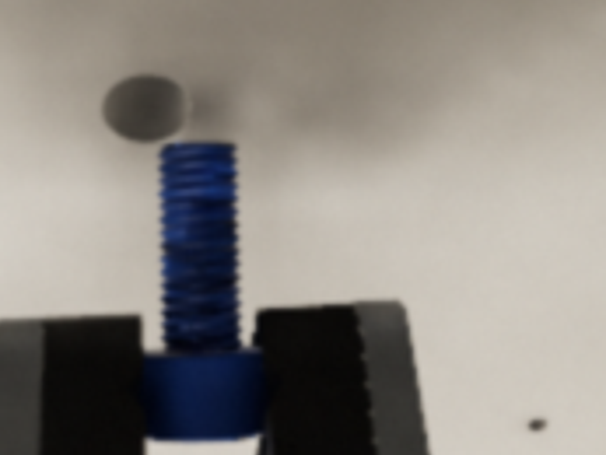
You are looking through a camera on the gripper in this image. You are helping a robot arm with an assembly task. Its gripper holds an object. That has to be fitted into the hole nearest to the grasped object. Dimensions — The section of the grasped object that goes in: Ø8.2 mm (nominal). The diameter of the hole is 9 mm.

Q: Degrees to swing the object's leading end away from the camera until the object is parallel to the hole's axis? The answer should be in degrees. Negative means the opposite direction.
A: 42
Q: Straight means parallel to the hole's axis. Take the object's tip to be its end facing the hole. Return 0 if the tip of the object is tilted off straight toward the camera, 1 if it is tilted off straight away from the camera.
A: 0
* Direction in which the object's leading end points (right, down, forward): [-0.03, -0.99, 0.14]
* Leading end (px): (197, 145)
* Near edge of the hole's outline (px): (145, 76)
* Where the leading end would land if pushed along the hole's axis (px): (196, 110)
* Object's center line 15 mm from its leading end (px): (200, 295)
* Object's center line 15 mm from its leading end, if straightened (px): (202, 255)
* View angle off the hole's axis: 40°
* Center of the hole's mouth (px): (146, 110)
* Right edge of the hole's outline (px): (190, 109)
